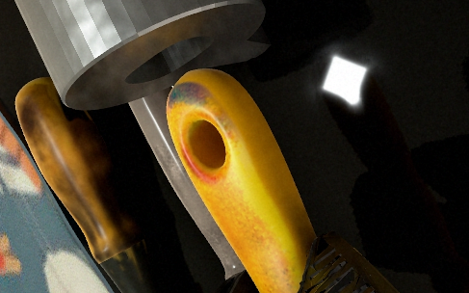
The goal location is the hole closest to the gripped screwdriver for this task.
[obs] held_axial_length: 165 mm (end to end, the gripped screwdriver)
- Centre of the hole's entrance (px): (169, 60)
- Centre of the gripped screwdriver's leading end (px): (188, 71)
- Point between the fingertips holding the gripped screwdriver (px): (298, 261)
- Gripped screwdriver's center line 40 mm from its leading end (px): (276, 243)
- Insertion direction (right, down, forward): [-0.46, -0.89, 0.10]
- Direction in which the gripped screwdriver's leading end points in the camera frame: [-0.46, -0.88, 0.11]
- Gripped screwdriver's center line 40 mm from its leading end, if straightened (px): (275, 244)
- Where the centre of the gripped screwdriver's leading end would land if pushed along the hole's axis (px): (179, 52)
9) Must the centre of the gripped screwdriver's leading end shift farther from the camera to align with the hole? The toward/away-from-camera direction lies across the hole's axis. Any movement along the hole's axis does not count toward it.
Yes
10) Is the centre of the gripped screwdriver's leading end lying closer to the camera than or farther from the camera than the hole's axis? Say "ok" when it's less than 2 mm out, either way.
Closer
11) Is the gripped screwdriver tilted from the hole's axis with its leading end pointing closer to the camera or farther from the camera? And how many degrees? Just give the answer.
Farther, 1.0 degrees
